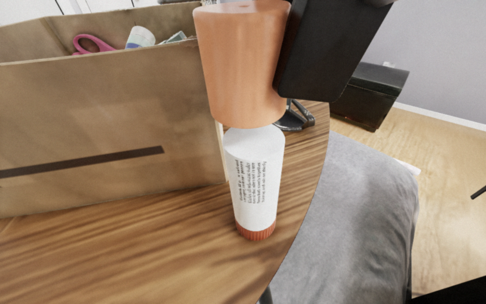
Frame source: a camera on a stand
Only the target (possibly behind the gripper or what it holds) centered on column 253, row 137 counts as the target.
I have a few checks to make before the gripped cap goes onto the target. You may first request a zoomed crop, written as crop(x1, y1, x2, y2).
crop(130, 0, 410, 280)
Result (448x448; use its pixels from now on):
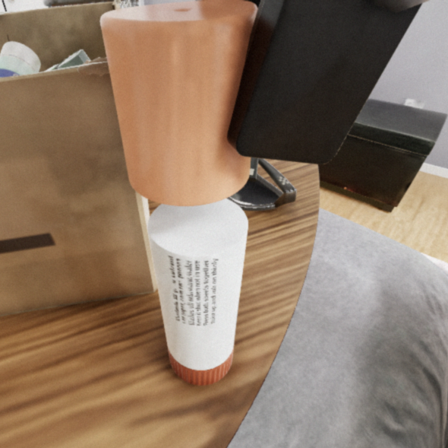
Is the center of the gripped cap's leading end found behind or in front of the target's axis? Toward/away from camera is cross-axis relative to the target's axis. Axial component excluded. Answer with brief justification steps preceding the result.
Lower end at [188, 171], target at [197, 220]
Gap along the axis ≈ 15.3 mm
Pushed straight on, it lands at [191, 223]
Its miss has a component of 2.0 px toward the viewer
Scale that way ≈ 2.33 px/mm
Offset = 2.0 / 2.33 = 0.9 mm
=> In front
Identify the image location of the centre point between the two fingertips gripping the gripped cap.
[245, 125]
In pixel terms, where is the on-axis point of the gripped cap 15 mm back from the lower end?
[186, 103]
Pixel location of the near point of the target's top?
[199, 256]
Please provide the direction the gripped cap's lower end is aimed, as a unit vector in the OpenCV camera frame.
[0.05, 0.72, 0.69]
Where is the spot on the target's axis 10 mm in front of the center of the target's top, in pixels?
[196, 188]
